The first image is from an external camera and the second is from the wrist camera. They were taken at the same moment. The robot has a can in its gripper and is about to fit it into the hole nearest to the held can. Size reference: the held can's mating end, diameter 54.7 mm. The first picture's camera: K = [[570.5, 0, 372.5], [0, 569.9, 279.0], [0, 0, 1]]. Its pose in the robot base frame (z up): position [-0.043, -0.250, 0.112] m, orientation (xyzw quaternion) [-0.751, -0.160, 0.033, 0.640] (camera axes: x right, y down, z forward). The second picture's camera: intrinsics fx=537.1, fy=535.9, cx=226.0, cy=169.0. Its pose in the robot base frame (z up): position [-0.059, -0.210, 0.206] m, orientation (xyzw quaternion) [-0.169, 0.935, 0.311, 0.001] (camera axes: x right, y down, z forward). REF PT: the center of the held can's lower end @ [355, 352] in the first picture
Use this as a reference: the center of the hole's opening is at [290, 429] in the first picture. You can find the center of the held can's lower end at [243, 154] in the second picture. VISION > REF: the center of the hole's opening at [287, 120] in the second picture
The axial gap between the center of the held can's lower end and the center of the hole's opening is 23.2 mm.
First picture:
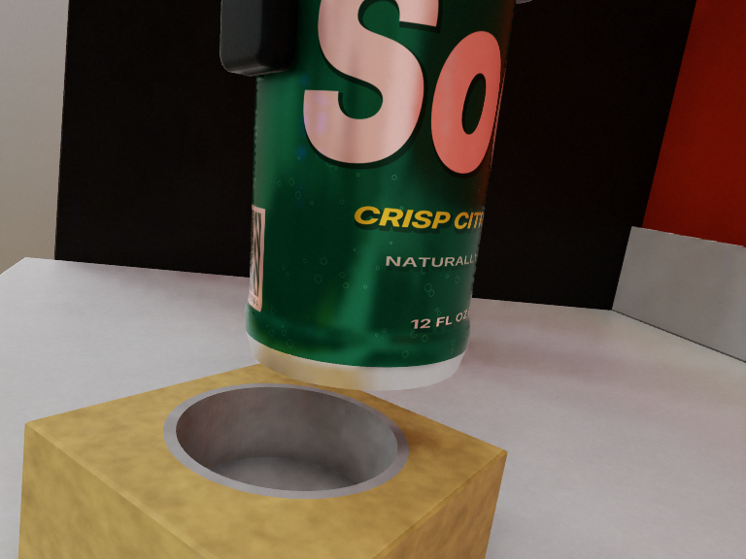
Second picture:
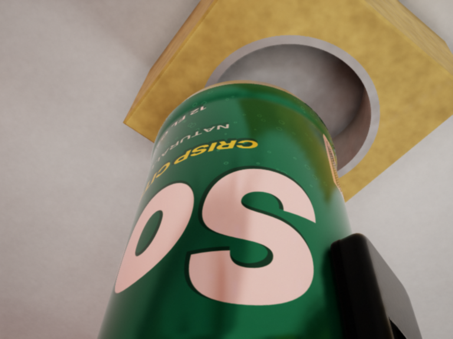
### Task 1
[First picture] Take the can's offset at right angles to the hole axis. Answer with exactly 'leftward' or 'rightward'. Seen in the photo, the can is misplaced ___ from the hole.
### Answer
rightward

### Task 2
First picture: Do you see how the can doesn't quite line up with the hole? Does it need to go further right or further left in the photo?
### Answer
It needs to go further left.

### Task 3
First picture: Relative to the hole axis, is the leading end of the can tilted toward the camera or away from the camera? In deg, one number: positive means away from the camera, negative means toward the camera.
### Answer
0

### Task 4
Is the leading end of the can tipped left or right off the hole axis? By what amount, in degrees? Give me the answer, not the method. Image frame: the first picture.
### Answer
right, 4°

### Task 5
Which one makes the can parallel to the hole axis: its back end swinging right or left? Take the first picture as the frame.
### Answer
right

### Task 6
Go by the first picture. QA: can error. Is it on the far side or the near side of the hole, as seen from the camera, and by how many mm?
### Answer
Near side, 0.7 mm

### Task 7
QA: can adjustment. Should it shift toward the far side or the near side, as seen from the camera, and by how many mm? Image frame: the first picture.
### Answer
Far side, 0.7 mm
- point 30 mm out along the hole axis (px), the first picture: [306, 317]
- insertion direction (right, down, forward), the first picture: [-0.15, 0.97, 0.18]
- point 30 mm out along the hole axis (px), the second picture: [286, 171]
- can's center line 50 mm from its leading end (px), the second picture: [240, 272]
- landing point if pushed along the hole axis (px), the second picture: [248, 116]
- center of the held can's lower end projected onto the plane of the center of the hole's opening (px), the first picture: [342, 437]

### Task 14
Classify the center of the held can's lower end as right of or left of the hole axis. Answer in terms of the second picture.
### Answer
left

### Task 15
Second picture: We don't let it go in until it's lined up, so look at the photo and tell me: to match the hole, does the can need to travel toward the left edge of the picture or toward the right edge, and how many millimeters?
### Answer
Toward the right edge, 13.4 mm
